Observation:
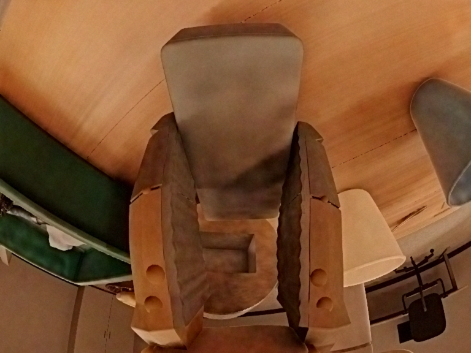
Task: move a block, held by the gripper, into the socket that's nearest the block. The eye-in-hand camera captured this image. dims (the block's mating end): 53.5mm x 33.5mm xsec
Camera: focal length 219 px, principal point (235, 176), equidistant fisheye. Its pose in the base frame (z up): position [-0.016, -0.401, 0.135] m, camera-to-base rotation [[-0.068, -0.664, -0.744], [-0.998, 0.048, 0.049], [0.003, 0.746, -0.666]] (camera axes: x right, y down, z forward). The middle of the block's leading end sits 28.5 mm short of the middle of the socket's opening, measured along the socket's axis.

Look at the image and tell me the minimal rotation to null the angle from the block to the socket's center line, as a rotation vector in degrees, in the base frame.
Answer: [0, 1, -9]

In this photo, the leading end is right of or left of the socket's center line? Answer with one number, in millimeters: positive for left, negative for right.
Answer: -7.6

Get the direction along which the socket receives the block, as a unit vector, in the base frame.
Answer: [-0.99, 0.17, 0.00]

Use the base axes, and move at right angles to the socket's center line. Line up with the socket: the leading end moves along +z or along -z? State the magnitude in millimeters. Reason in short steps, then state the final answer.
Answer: Move right ≈ -7.6 mm, along [-0.17, -0.97, 0.15]
Move farther from the camera ≈ -31.6 mm, along [-0.03, -0.15, -0.99]
z: -7.6 × 0.15 + -31.6 × -0.99 = 30.1 mm
Answer: +z, 30.1 mm

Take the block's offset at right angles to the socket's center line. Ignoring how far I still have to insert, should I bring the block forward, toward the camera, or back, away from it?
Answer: I should bring it forward.

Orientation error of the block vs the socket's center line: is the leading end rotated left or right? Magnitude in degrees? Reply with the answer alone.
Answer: Right, 9°

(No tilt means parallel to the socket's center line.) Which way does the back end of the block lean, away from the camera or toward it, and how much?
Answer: Toward the camera, 2 degrees.

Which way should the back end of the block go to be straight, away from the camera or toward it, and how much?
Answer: Away from the camera, 2 degrees.
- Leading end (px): (240, 202)
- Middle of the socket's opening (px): (221, 251)
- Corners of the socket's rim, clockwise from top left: (189, 230), (254, 234), (256, 273), (185, 269)
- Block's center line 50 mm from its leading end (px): (238, 154)
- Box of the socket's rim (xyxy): [185, 230, 256, 273]
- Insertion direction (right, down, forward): [-0.10, 0.66, 0.74]
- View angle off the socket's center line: 22°
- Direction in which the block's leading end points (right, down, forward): [0.05, 0.66, 0.75]
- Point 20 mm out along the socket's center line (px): (223, 241)
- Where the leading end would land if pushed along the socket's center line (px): (236, 220)
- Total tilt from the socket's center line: 9°
